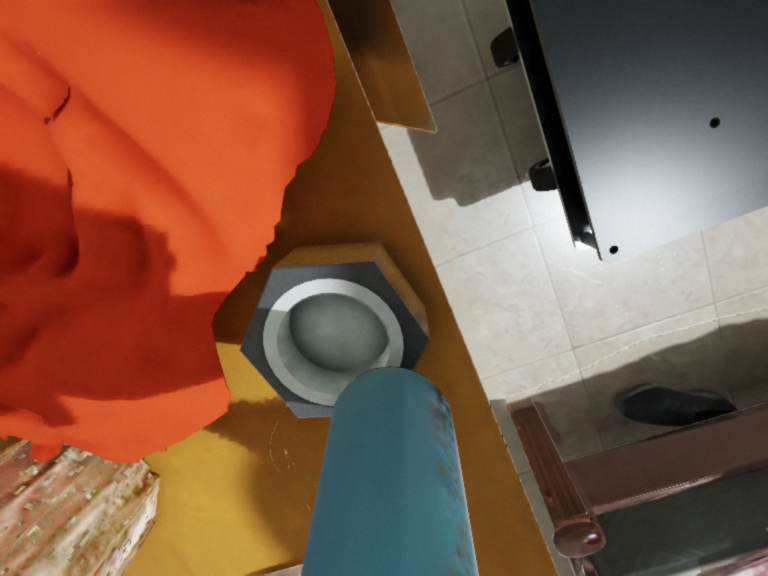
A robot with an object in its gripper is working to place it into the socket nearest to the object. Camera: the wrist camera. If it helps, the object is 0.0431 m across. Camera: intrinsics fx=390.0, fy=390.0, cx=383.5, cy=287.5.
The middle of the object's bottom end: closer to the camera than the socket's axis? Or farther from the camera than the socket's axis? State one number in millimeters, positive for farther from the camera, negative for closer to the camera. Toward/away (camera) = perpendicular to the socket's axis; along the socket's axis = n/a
8.4
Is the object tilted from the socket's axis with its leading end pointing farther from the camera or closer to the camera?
closer
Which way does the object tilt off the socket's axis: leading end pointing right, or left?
left
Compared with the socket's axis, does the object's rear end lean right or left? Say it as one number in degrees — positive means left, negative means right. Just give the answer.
-2
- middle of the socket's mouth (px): [332, 346]
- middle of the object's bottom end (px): [391, 407]
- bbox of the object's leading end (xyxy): [340, 365, 443, 446]
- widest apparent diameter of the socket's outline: 114 px
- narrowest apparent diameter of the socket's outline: 101 px
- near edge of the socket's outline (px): [341, 293]
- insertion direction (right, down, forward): [0.04, -0.32, 0.95]
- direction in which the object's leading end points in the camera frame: [0.03, -0.42, 0.91]
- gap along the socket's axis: 23.2 mm
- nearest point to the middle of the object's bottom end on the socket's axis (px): [322, 375]
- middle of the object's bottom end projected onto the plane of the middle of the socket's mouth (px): [393, 375]
